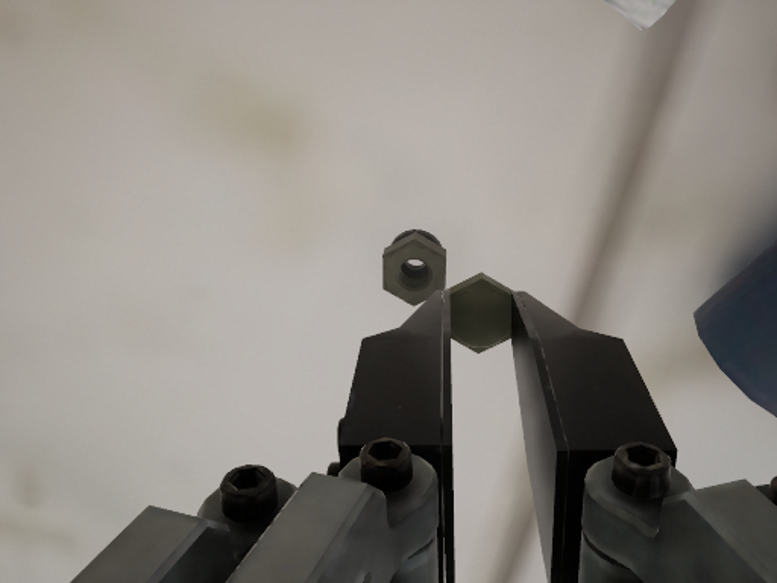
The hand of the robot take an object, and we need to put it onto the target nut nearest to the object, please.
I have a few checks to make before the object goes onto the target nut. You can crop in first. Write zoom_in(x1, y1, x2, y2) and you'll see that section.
zoom_in(300, 130, 600, 430)
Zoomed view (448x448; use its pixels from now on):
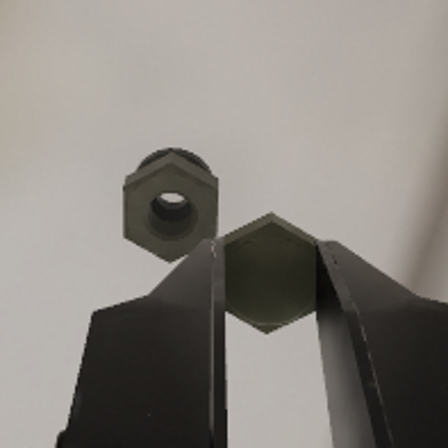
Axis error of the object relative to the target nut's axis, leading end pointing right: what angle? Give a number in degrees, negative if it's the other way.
-1
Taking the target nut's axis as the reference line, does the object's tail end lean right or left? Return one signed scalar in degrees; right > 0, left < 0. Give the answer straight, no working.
+1
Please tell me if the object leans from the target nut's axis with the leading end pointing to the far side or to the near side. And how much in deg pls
1° to the far side
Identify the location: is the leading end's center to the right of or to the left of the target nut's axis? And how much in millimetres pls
13.5 mm right
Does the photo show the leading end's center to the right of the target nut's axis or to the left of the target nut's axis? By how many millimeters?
13.5 mm right
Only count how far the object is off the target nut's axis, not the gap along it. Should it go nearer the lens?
No
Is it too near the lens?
Yes
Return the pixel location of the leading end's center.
[267, 266]
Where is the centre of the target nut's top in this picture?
[170, 215]
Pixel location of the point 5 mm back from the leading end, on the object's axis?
[269, 282]
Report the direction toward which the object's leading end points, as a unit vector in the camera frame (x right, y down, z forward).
[0.07, -0.36, 0.93]
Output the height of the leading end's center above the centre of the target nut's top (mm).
24.5
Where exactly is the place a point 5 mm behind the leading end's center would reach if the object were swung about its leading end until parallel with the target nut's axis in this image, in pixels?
[268, 283]
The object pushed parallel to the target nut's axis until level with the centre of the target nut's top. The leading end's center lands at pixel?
[264, 197]
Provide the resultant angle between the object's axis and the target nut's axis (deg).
2
